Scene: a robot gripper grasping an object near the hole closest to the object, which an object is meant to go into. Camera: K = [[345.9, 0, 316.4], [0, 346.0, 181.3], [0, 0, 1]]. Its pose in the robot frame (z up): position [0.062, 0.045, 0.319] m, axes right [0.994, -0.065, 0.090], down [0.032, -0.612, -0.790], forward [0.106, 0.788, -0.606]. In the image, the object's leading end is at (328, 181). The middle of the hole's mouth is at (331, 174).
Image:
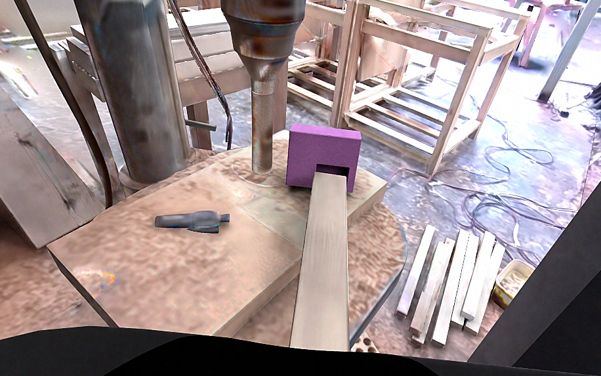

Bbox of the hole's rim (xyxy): [314, 163, 349, 185]
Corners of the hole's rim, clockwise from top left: (316, 163), (349, 167), (346, 185), (314, 181)
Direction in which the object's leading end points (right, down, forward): [0.06, -0.51, 0.86]
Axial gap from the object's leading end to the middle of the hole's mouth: 21.3 mm
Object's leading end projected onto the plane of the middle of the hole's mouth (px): (329, 171)
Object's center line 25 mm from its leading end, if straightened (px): (328, 194)
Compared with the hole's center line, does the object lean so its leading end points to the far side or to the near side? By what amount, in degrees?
6° to the near side
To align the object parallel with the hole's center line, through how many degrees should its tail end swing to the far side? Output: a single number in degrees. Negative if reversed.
-6
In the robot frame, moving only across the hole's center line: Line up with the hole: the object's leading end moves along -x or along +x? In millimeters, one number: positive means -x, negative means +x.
-2.4
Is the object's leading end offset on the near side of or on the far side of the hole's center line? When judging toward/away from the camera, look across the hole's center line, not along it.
Near side
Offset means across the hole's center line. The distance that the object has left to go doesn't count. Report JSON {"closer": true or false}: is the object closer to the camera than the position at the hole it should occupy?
{"closer": true}
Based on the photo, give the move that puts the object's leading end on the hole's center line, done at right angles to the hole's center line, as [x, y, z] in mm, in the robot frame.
[2.4, -0.9, -2.6]
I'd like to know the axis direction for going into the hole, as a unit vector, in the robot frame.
[0.14, 0.97, -0.21]
